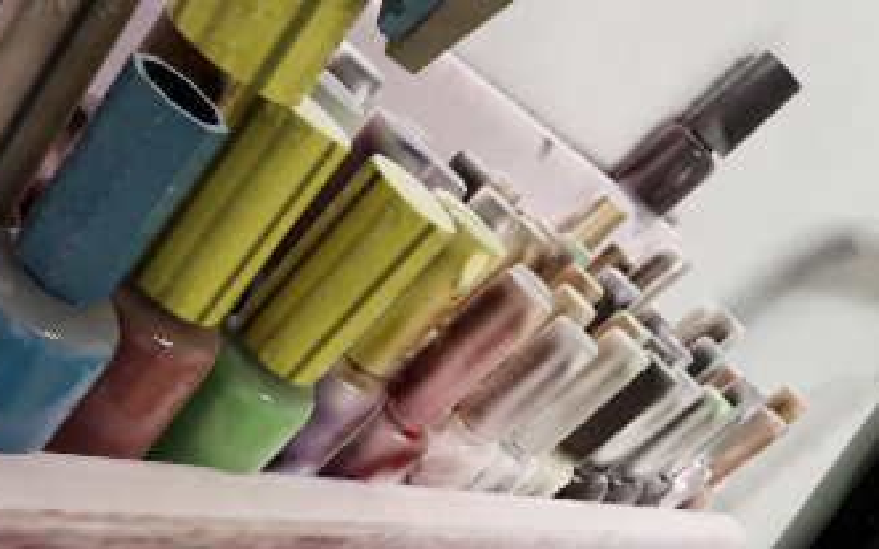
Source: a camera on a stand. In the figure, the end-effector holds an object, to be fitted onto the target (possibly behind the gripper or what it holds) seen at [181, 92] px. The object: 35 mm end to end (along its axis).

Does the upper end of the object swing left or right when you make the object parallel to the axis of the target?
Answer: right
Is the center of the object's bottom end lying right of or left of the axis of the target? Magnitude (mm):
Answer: 2.9 mm right
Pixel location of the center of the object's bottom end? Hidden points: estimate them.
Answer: [234, 57]
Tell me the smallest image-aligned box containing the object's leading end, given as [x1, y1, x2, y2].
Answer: [165, 4, 299, 109]
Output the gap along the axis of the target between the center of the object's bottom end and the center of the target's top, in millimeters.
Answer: 8.2
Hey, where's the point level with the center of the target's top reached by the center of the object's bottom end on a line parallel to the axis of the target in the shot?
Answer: [197, 109]
